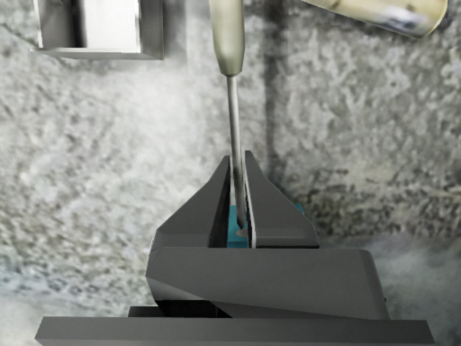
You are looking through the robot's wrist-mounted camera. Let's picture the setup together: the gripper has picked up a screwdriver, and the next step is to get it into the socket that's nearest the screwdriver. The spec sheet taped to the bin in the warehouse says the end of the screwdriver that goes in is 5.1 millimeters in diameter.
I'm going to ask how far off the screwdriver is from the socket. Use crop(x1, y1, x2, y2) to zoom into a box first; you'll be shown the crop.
crop(190, 160, 290, 260)
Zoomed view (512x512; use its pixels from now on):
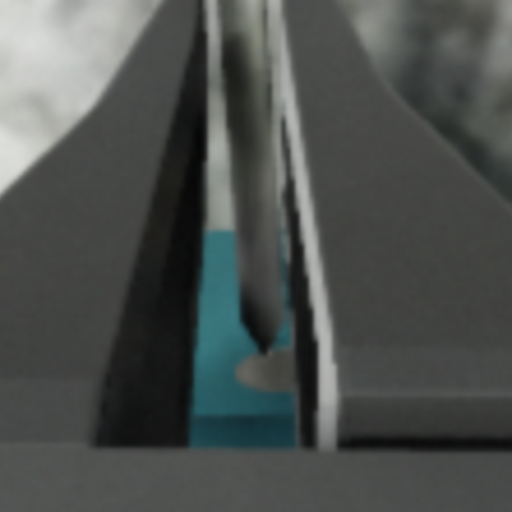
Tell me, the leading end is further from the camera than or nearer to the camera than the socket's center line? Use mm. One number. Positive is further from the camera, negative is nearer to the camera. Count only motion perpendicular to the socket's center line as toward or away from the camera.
+0.5
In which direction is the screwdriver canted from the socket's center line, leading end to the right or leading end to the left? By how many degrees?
0°
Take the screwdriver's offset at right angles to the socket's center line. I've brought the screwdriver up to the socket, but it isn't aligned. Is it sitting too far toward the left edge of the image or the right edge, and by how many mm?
The left edge, 2.3 mm
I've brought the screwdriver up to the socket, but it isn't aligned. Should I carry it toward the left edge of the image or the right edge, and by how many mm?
The right edge, 2.3 mm
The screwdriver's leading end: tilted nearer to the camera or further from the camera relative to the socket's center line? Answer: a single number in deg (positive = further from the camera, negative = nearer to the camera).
+15
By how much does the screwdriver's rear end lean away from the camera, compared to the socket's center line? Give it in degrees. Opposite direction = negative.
-15
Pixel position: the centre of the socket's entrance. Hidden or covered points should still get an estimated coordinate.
(287, 369)
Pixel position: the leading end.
(265, 352)
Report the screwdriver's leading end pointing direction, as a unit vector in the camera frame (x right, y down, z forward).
[0.07, 0.87, 0.50]
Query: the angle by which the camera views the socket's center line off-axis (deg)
65
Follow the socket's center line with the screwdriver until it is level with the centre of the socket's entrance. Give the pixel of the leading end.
(266, 369)
